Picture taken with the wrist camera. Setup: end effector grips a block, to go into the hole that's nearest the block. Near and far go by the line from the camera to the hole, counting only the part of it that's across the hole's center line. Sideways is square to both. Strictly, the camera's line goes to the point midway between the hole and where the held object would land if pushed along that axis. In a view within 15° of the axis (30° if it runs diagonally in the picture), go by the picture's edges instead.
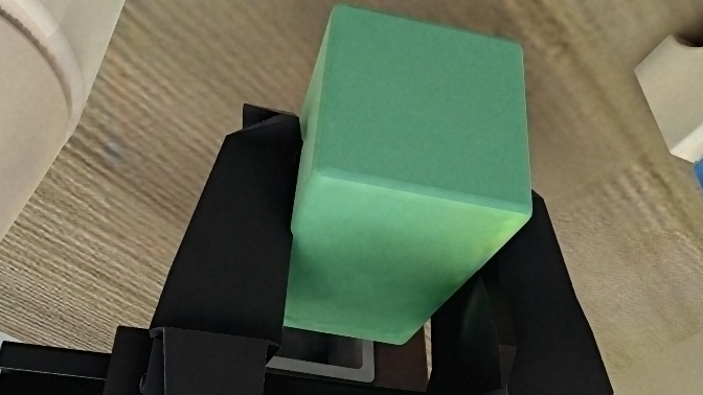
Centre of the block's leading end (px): (339, 265)
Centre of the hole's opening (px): (303, 302)
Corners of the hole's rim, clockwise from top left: (248, 240), (360, 261), (362, 370), (235, 349)
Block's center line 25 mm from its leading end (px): (369, 210)
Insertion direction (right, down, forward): [-0.30, 0.65, 0.70]
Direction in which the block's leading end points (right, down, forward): [-0.21, 0.49, 0.84]
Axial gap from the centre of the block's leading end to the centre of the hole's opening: 30.3 mm
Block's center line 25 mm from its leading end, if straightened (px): (381, 188)
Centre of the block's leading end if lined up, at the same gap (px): (341, 229)
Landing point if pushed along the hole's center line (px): (299, 336)

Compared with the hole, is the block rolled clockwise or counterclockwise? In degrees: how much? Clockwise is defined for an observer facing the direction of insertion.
2° clockwise

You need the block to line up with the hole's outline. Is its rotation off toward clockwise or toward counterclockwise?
It's off toward clockwise.

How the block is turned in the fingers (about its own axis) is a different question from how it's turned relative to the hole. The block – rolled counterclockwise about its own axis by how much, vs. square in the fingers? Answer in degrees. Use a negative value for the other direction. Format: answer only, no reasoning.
-1

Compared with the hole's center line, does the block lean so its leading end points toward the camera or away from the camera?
Away

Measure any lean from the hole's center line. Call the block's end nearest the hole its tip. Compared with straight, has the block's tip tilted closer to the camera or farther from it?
Farther from the camera.

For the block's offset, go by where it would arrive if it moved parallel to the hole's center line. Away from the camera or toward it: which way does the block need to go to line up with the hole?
away

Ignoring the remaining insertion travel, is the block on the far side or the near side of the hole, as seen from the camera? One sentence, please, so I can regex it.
It is on the near side.
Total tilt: 13°
